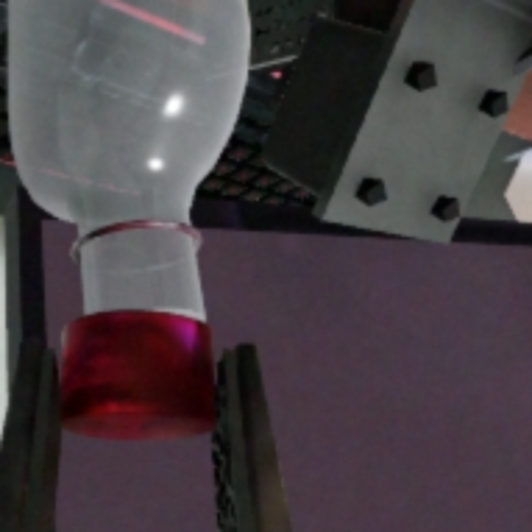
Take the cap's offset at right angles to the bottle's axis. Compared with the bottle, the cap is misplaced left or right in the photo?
Left

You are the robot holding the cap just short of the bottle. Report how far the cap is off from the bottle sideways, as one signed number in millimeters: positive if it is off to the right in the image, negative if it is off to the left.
-2.0 mm

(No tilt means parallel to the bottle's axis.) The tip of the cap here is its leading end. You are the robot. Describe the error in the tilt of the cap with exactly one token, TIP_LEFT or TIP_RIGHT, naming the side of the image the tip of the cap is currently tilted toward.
TIP_RIGHT

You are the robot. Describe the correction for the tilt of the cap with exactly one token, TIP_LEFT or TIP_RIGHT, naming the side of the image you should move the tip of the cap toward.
TIP_LEFT

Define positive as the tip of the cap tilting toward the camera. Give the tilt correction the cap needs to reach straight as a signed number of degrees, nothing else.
2.2

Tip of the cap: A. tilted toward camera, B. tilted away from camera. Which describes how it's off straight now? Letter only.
B
